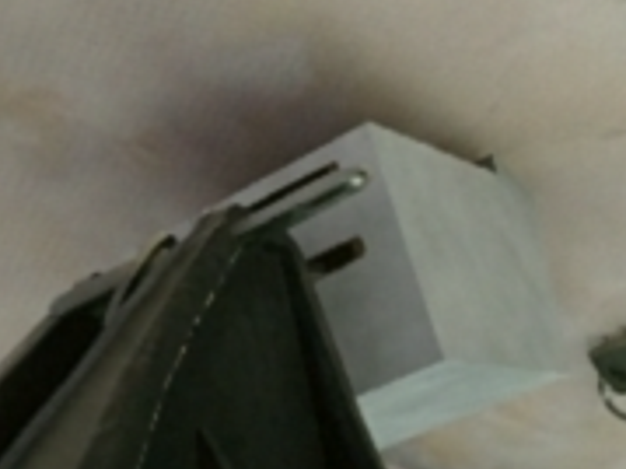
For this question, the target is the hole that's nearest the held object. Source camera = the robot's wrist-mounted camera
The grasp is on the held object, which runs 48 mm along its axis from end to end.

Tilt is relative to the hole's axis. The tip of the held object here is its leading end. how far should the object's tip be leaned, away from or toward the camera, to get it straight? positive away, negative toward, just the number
-4°
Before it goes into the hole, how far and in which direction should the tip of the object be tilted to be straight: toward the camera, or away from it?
4° toward the camera
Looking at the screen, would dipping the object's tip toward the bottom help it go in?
Yes
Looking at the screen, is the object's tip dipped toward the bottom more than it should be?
No
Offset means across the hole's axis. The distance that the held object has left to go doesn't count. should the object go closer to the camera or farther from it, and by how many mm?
farther from the camera, 3.0 mm
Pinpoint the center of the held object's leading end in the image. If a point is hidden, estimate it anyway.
(315, 276)
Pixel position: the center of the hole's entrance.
(301, 274)
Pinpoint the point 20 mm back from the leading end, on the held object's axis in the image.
(234, 275)
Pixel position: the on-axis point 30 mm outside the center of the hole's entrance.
(164, 248)
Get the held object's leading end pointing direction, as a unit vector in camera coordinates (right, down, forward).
[0.52, 0.09, 0.85]
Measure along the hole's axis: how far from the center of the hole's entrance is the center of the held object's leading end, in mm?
1.0 mm
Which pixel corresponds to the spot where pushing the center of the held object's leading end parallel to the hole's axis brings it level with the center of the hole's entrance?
(319, 277)
